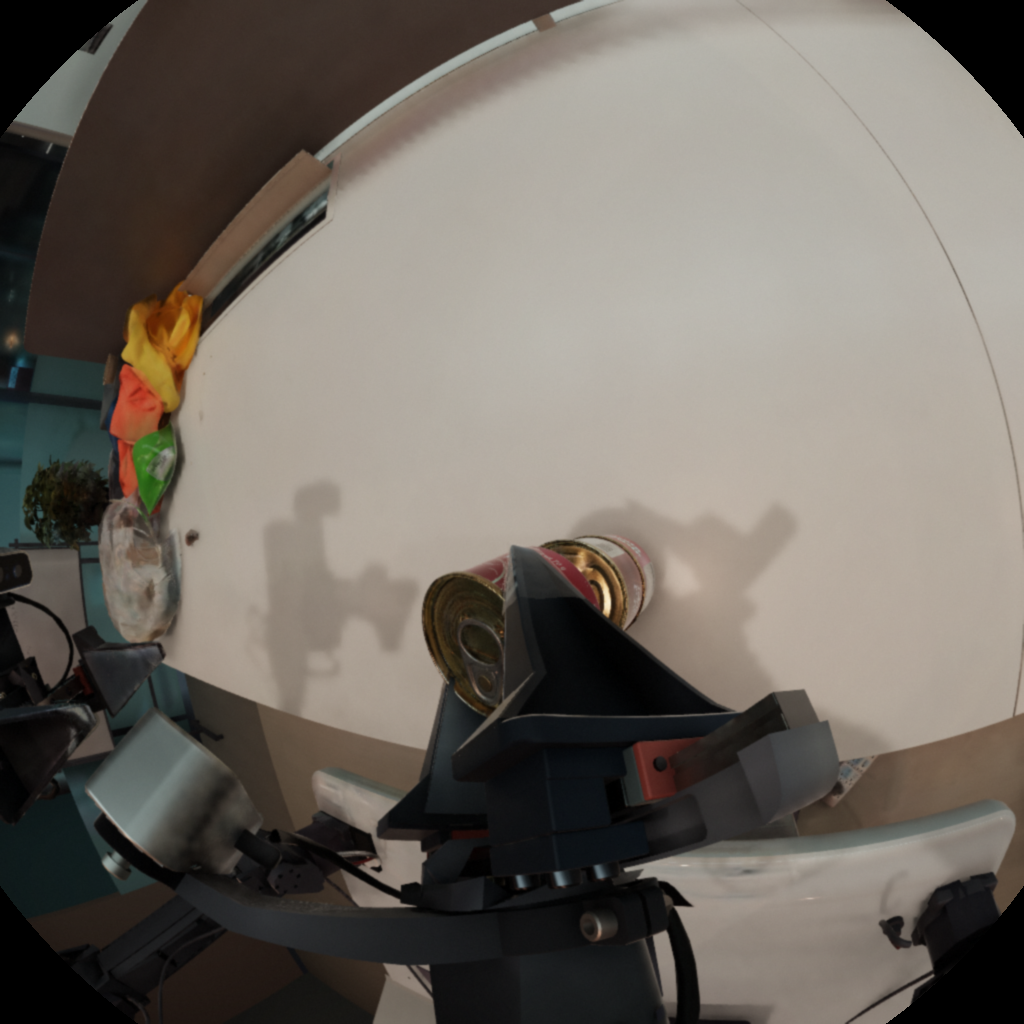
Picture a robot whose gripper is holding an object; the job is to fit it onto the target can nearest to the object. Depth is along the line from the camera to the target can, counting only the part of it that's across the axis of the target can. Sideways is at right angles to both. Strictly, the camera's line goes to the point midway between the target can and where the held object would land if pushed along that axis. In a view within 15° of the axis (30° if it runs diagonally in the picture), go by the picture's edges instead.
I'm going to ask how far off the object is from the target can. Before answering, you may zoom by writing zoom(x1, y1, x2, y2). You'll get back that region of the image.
zoom(460, 490, 710, 740)
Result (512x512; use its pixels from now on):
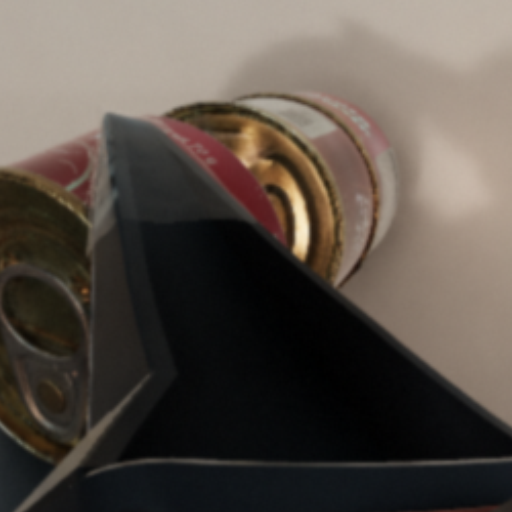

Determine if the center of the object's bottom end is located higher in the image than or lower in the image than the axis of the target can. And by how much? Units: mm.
1 mm higher

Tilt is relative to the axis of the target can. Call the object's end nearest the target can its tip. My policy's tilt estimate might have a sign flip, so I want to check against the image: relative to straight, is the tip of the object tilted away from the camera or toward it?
The tip is tilted toward the camera.

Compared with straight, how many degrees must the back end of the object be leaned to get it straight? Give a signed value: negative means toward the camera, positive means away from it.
-17°
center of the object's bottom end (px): [177, 247]
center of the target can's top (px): [216, 231]
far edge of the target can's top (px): [114, 280]
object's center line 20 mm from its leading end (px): [108, 289]
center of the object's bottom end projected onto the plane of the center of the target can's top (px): [214, 228]
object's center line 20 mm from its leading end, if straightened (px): [129, 270]
